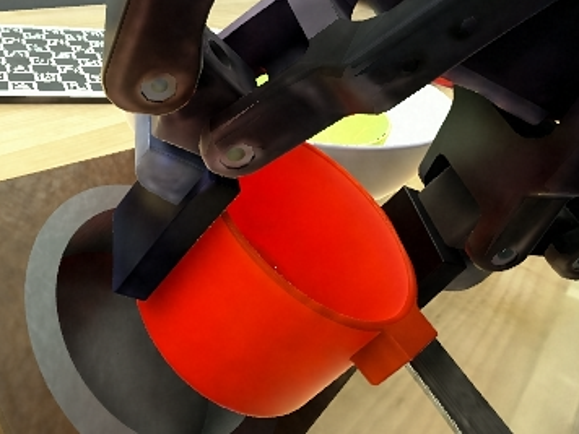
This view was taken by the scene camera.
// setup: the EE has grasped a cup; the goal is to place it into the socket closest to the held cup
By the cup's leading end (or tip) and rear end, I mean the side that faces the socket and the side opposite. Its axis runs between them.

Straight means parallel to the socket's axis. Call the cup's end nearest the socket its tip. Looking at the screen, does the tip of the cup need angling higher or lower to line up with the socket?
Higher
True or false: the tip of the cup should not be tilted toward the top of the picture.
False
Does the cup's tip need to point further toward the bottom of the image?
No
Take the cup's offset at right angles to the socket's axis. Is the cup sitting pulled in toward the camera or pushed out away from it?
Pushed out away from the camera, 12.0 mm.
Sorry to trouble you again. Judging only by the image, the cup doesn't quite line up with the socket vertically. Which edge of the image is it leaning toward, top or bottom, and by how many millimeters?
Bottom, 8.0 mm
